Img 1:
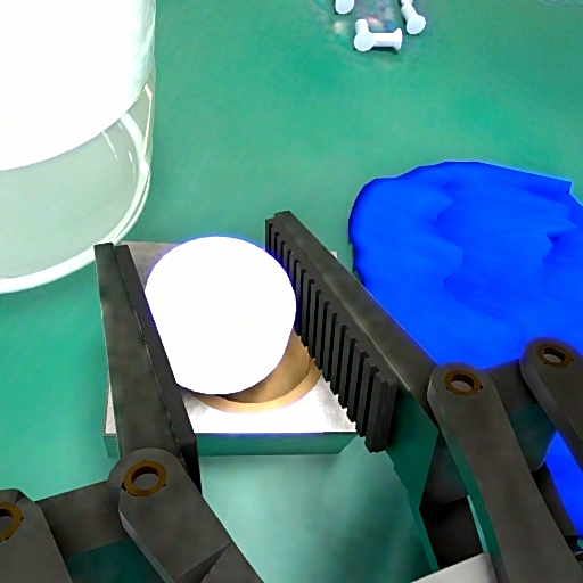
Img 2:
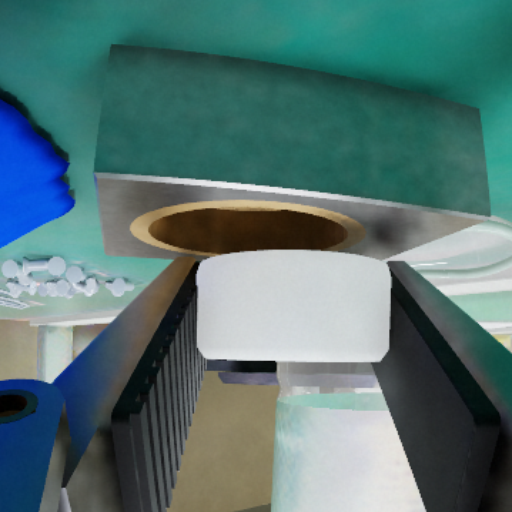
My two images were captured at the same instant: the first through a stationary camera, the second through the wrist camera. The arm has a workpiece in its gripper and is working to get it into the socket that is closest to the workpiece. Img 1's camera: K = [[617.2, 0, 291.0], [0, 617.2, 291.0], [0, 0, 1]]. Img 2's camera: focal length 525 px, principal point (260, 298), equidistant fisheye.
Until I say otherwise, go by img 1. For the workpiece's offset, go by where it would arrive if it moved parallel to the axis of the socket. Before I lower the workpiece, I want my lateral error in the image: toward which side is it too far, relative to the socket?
The left.

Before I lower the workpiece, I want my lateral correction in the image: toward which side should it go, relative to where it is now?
The right.

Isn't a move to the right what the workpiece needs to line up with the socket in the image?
Yes

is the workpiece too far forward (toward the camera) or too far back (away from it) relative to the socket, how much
too far forward, 2.6 mm

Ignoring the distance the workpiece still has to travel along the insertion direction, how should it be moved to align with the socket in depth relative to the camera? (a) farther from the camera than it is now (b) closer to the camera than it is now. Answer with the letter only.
a
